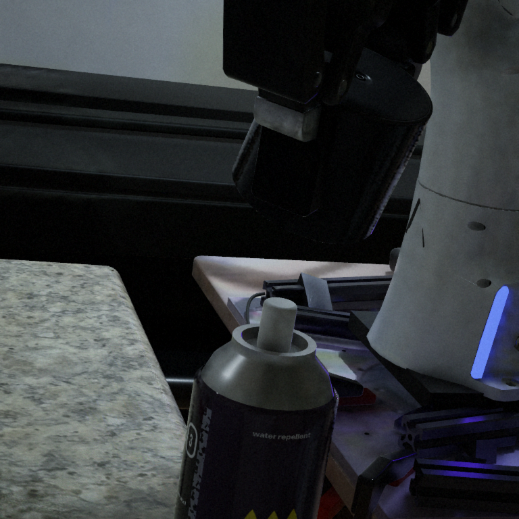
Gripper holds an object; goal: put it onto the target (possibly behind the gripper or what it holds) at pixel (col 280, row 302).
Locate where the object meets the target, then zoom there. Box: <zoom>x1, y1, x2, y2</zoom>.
<zoom>150, 20, 470, 340</zoom>
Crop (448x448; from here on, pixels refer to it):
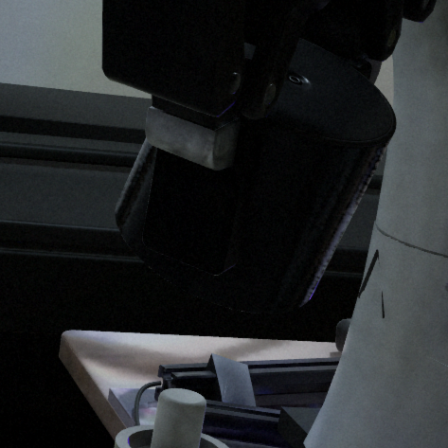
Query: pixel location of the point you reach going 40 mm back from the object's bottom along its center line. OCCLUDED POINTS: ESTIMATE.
(282, 107)
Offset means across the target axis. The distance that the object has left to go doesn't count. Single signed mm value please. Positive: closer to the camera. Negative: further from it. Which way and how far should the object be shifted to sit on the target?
-2
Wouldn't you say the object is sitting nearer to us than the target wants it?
Yes
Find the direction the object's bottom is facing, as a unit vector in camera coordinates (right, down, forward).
[-0.36, 0.77, 0.53]
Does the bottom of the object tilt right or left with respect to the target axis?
left
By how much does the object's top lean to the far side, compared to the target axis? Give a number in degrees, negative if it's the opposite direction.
-15
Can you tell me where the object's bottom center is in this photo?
(215, 246)
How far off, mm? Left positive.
-2 mm
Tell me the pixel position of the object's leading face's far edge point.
(230, 198)
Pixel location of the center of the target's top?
(183, 395)
